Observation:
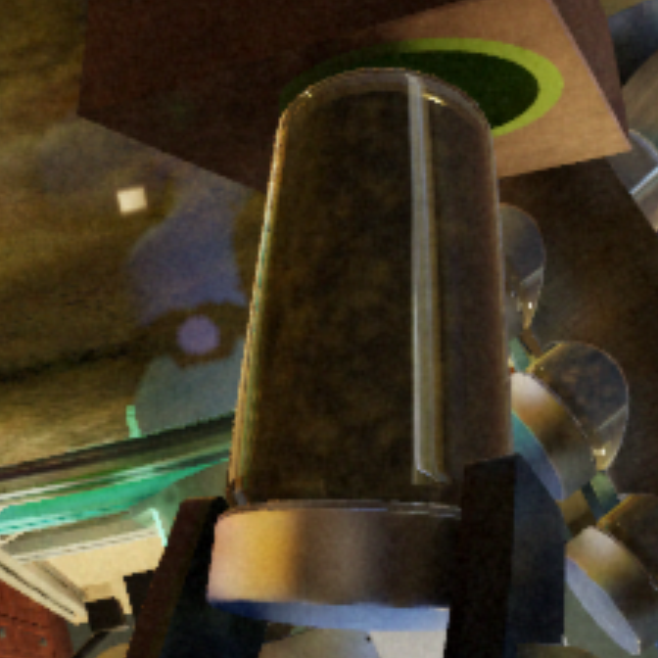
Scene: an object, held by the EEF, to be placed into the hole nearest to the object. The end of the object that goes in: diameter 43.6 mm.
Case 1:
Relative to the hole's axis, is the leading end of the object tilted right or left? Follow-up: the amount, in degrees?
Right, 3°

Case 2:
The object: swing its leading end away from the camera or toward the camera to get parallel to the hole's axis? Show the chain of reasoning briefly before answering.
If it were straight, the object would be seen about 70° from end-on
It's seen about 49° from end-on
Its back end leans 70 - 49 = 21° toward the camera, so its leading end points away from the camera
Answer: Toward

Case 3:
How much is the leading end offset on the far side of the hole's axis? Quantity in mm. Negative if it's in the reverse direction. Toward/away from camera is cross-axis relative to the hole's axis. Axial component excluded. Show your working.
Leading end at (384, 138), hole at (421, 104)
Gap along the axis ≈ 7.4 mm
Pushed straight in, it lands at (382, 104)
Its miss has a component of 3.0 px toward the camera
Scale that way ≈ 1.84 px/mm
Offset = 3.0 / 1.84 = 1.6 mm
Answer: -1.6

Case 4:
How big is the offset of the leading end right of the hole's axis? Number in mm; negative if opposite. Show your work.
Leading end at (384, 138), hole at (421, 104)
Gap along the axis ≈ 7.4 mm
Pushed straight in, it lands at (382, 104)
Its miss has a component of 39.0 px left
Scale that way ≈ 4.83 px/mm
Offset = 39.0 / 4.83 = 8.1 mm
Answer: -8.1

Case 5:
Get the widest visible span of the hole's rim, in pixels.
238 px

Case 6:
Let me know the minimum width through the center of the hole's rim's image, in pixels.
92 px

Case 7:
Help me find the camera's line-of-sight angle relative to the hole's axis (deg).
68°

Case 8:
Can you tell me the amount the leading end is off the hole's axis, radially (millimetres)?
8.2 mm
